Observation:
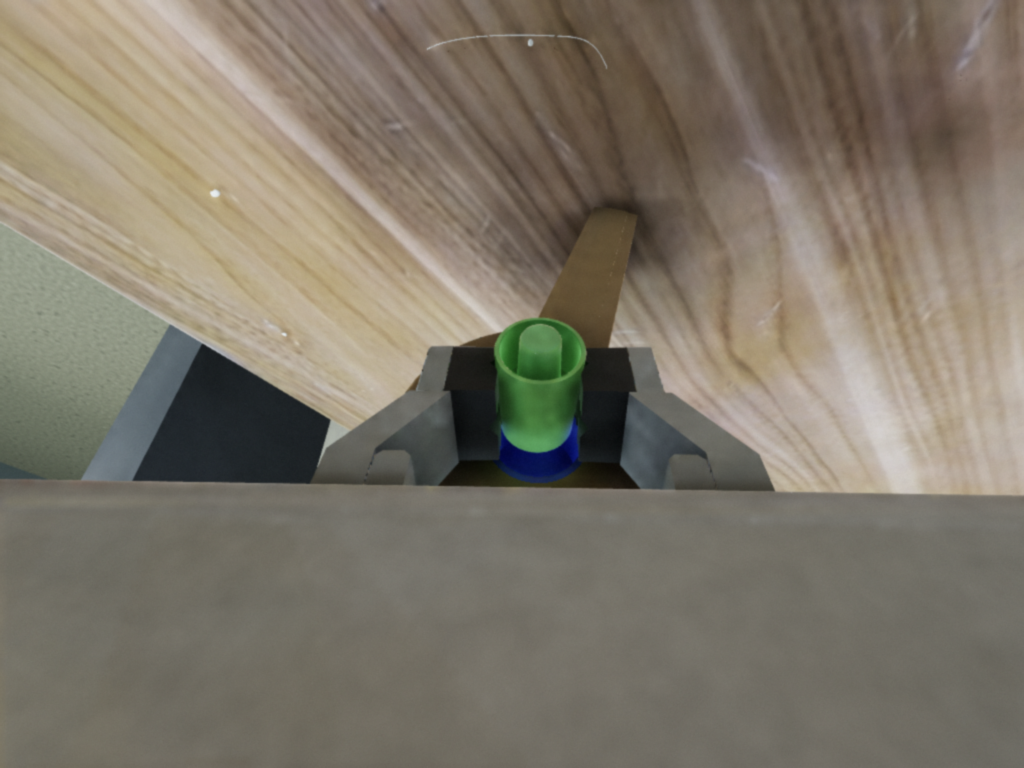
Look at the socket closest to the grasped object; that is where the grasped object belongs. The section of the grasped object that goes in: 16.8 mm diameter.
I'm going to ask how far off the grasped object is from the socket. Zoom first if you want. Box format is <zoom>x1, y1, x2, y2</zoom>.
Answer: <zoom>390, 290, 630, 530</zoom>
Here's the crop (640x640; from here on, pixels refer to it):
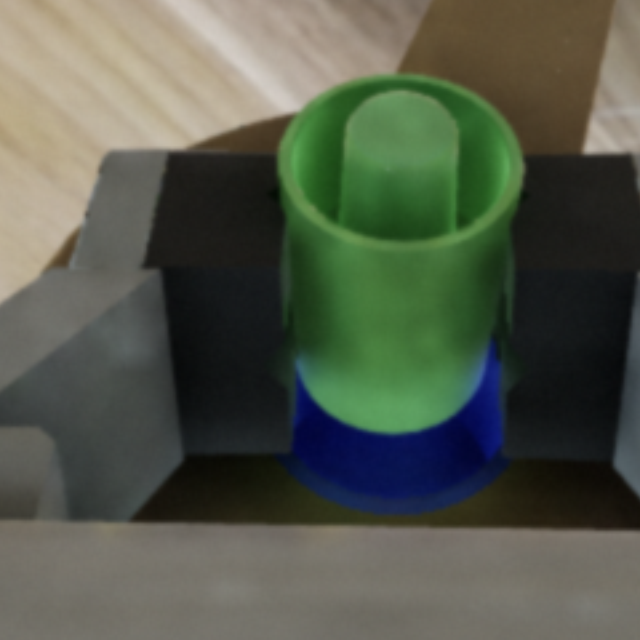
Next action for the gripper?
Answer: Move the grasped object 2 mm towards the camera. Then slide it straight in.
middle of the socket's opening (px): x=392, y=389
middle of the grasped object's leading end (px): x=390, y=354
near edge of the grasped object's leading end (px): x=382, y=435
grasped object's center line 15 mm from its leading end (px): x=396, y=238
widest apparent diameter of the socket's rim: 244 px
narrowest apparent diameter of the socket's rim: 205 px
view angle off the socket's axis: 33°
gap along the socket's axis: 1 mm
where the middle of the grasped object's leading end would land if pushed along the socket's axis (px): x=389, y=364
